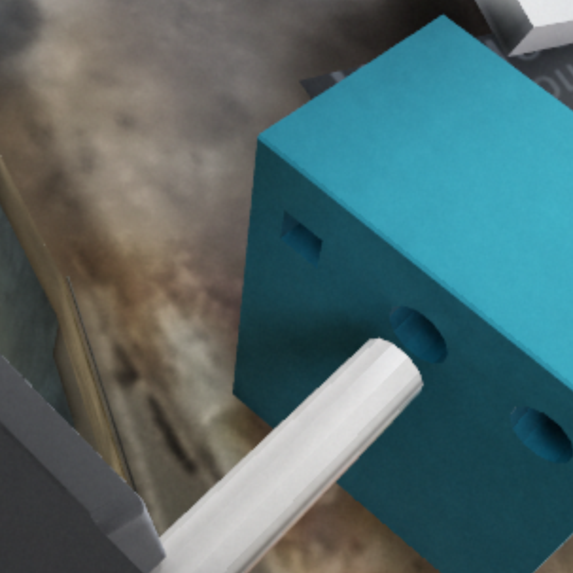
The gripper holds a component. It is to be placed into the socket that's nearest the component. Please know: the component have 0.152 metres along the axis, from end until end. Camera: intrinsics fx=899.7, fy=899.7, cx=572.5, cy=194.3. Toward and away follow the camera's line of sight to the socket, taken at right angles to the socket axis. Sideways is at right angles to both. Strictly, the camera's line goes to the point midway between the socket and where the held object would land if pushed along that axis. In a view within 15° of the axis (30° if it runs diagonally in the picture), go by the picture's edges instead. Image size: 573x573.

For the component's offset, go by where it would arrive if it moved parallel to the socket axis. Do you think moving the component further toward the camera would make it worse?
Yes
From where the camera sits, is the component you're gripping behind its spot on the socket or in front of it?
In front
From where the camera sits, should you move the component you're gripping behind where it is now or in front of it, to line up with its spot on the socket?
Behind
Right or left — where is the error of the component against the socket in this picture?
Right
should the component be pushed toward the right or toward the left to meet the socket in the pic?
toward the left
